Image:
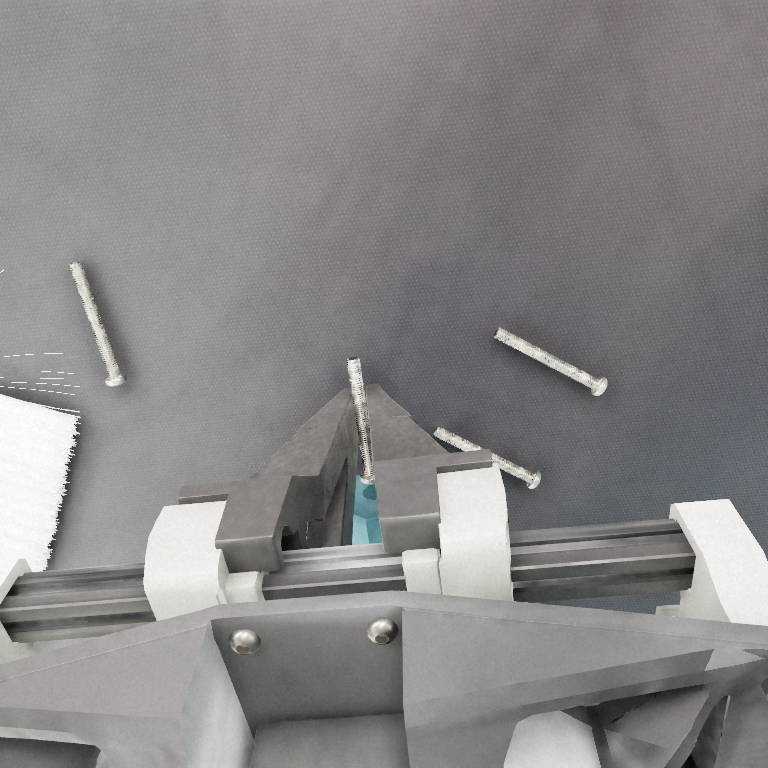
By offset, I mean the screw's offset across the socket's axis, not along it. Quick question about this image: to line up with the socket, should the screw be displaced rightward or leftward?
It should be displaced rightward.

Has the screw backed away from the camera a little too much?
No

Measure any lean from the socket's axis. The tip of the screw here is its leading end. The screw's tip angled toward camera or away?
away
